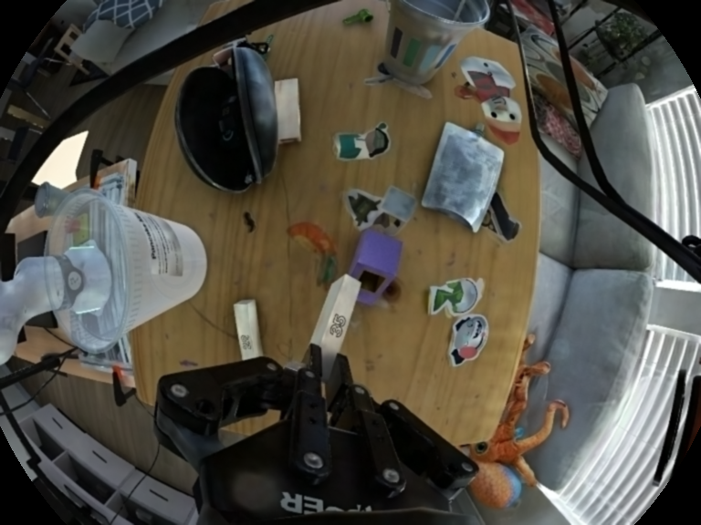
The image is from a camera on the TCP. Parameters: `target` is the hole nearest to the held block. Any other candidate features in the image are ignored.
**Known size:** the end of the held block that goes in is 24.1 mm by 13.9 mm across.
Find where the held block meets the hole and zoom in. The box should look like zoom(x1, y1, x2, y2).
zoom(250, 200, 430, 380)
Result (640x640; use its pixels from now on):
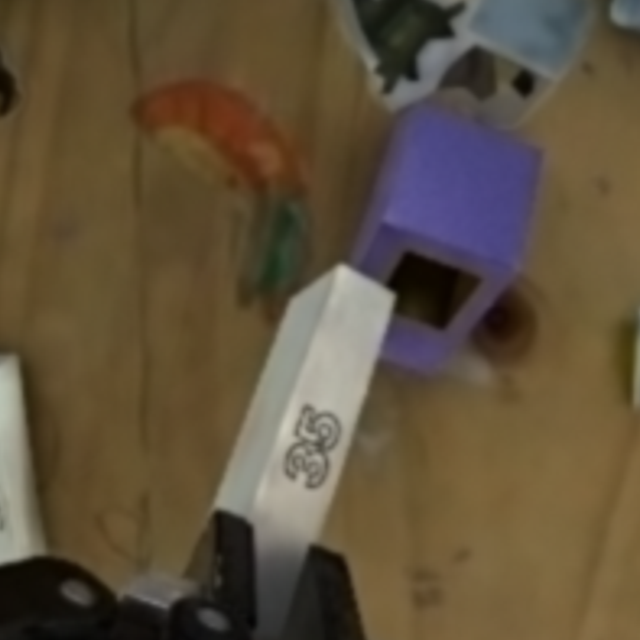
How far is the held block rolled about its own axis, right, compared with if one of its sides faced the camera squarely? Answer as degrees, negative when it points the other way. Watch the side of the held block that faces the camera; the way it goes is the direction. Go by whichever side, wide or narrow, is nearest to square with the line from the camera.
20
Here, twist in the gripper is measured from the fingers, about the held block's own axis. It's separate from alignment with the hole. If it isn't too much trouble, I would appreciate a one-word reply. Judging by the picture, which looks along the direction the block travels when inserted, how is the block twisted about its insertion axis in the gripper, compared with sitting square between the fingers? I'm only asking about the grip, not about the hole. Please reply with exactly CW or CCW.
CW
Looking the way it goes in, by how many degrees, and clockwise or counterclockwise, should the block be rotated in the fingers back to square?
It should be rotated 8° counterclockwise back to square.
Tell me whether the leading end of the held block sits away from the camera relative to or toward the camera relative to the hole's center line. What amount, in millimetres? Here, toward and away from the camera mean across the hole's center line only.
Toward, 7.5 mm
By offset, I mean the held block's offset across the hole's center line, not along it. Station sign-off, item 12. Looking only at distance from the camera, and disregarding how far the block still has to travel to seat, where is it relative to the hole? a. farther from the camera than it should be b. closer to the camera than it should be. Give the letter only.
b
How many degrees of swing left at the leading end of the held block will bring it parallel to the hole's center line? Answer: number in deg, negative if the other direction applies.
1
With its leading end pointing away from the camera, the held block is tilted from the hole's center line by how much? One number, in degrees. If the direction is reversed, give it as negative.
-1
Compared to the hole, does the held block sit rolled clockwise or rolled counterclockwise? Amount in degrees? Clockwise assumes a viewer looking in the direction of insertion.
Clockwise, 16 deg
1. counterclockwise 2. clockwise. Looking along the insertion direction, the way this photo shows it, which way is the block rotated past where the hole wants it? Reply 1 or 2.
2
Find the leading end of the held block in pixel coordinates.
[342, 295]
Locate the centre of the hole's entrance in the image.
[426, 292]
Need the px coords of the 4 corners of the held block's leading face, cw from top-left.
[290, 297], [340, 261], [398, 293], [343, 326]
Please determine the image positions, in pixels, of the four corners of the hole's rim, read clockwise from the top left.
[405, 249], [484, 278], [443, 330], [373, 305]
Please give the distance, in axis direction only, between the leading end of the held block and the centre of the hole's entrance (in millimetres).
10.8 mm
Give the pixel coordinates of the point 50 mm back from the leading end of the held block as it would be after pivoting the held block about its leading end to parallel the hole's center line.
[269, 517]
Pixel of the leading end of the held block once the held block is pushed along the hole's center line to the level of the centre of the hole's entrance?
[355, 253]
